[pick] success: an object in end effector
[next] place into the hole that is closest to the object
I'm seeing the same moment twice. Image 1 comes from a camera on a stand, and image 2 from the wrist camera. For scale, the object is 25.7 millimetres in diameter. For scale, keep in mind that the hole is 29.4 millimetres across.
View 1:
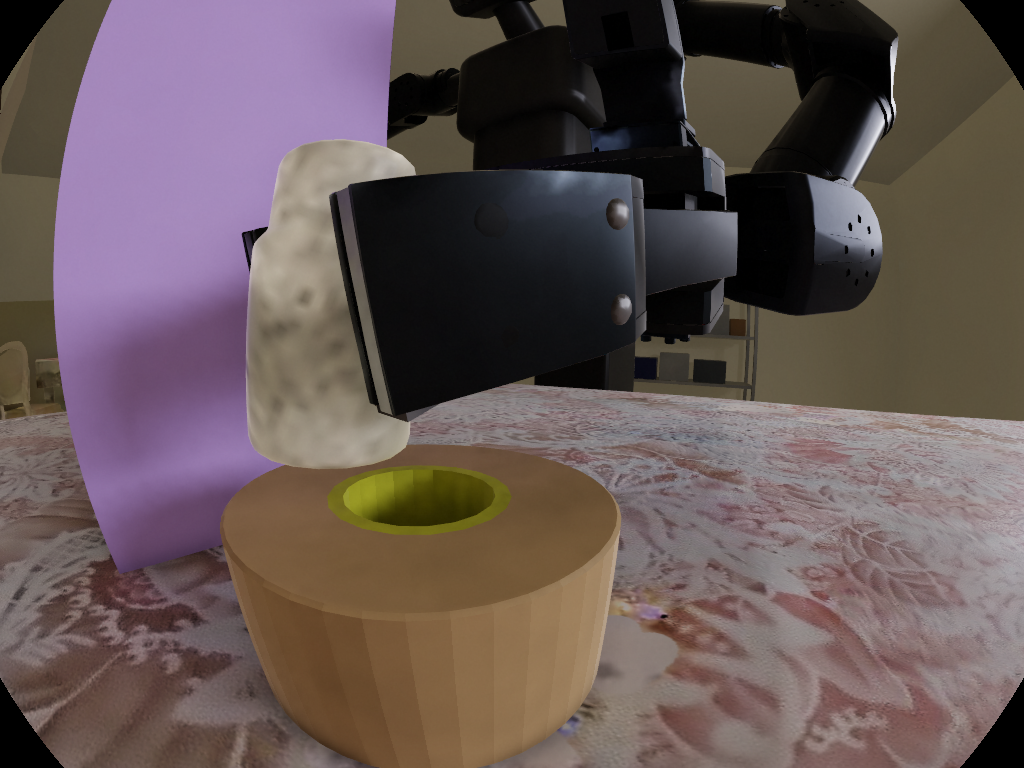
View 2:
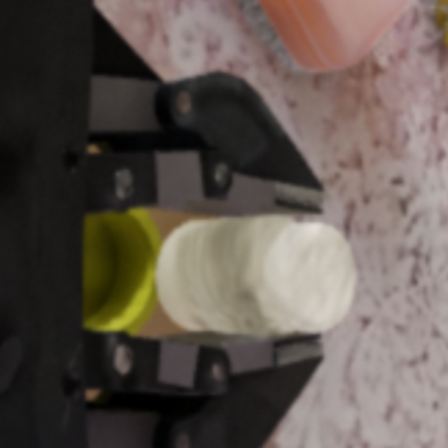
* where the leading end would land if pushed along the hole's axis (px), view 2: [166, 271]
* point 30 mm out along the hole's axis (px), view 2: [172, 279]
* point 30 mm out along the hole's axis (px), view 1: [416, 336]
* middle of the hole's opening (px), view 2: [104, 269]
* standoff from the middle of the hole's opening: 1.32 cm

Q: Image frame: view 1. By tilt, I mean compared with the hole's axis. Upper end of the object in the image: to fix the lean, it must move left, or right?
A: left
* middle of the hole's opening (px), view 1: [418, 493]
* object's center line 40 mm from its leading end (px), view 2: [309, 277]
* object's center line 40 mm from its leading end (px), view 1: [345, 187]
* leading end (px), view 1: [329, 443]
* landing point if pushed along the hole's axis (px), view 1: [336, 519]

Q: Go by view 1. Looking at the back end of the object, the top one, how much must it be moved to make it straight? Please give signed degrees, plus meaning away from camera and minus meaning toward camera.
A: +3°

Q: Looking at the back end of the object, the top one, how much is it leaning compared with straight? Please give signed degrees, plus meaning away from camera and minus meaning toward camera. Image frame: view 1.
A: -3°
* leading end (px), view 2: [196, 275]

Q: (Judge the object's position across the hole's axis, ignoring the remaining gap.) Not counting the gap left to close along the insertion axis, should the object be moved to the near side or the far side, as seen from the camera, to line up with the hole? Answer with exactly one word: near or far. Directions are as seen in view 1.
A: far

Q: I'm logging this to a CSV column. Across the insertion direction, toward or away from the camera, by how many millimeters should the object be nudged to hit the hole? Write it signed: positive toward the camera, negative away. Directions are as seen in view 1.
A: -10.6

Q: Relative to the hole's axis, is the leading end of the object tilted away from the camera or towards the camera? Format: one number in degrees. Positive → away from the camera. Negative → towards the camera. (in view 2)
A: 1

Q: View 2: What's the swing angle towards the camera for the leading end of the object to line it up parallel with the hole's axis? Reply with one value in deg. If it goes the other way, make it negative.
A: 1

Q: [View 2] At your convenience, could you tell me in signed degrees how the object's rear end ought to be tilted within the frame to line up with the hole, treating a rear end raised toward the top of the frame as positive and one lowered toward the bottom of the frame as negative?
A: -4°

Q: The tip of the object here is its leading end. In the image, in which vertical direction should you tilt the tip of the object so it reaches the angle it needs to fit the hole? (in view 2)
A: Up
